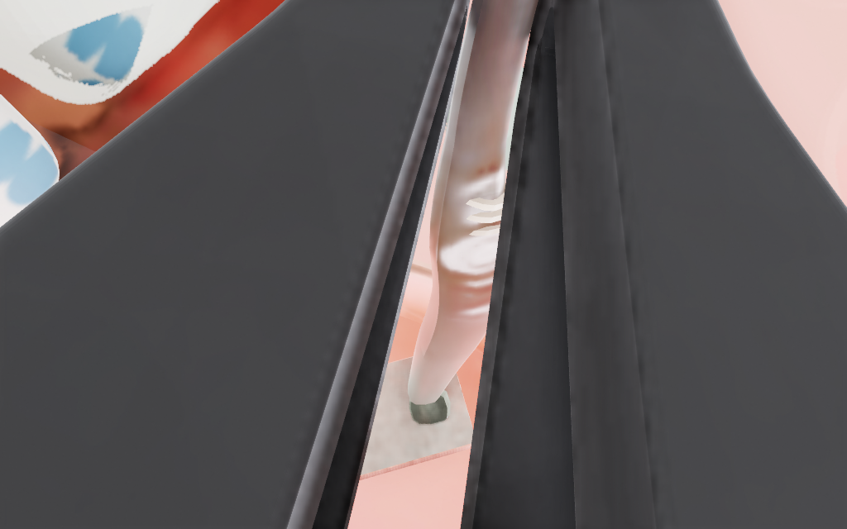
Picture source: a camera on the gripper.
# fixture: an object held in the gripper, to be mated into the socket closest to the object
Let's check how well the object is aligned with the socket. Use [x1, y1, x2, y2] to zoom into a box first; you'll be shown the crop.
[370, 340, 490, 460]
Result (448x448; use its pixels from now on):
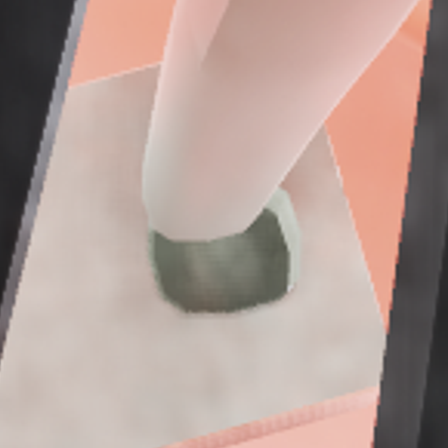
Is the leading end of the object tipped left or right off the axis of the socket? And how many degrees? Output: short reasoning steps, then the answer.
Leading end at (201, 189)
30 mm back along its center line: (235, 83)
If it were straight, that would be at (222, 118)
The difference has a component of 13.5 px right
At about 17.48 px/mm, that's 13.5 / 17.48 = 0.8 mm
Its rear end leans asin(0.8 / 30) = 2° that way, so its leading end points left
Answer: 2° left
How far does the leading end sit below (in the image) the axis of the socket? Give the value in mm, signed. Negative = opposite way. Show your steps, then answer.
Leading end at (201, 189), socket at (224, 244)
Gap along the axis ≈ 5.2 mm
Pushed straight in, it lands at (198, 199)
Its miss has a component of 44.6 px up in the image
Scale that way ≈ 14.6 px/mm
Offset = 44.6 / 14.6 = 3.1 mm
Answer: -3.1
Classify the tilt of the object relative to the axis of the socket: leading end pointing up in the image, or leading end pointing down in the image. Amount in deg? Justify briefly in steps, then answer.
Leading end at (201, 189)
30 mm back along its center line: (235, 83)
If it were straight, that would be at (222, 118)
The difference has a component of 35.4 px up in the image
At about 17.29 px/mm, that's 35.4 / 17.29 = 2.0 mm
Its rear end leans asin(2.0 / 30) = 4° that way, so its leading end points down in the image
Answer: 4° down
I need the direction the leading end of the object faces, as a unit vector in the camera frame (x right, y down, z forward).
[-0.07, 0.36, 0.93]
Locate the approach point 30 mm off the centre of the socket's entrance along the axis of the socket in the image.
(248, 184)
